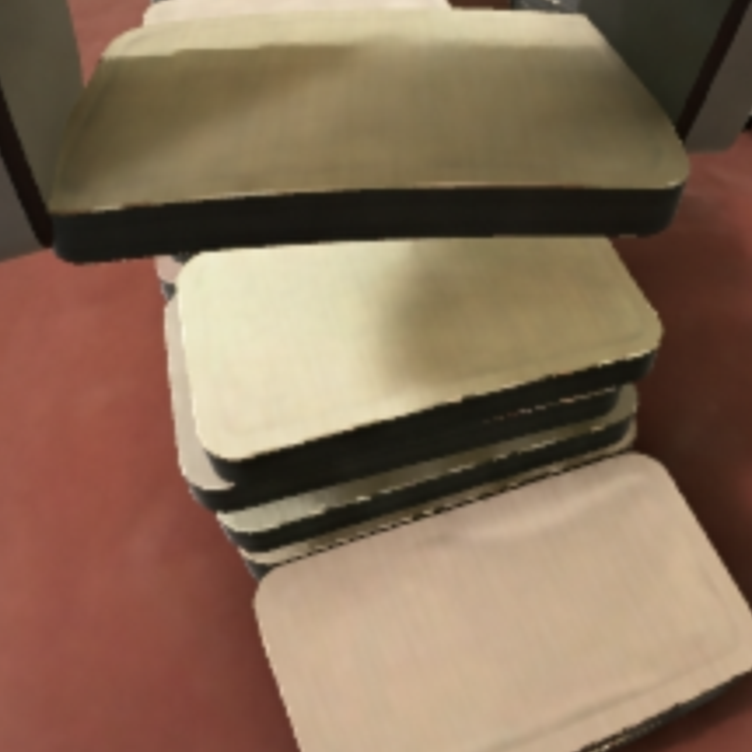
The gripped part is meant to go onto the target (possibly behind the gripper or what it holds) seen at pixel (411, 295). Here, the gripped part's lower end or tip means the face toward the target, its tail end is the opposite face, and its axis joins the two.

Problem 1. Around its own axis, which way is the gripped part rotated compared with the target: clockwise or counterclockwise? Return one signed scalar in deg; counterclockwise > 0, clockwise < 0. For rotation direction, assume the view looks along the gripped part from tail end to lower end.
-13
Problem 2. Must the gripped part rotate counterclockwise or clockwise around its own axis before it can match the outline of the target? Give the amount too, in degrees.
counterclockwise, 13 degrees
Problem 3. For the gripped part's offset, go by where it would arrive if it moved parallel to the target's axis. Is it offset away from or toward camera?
Toward
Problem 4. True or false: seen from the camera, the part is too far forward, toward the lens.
True
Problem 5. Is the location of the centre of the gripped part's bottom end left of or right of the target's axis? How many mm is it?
left, 4 mm
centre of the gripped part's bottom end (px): (362, 131)
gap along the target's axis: 22 mm
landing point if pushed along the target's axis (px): (369, 314)
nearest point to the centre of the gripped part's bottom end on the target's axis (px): (415, 114)
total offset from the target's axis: 5 mm
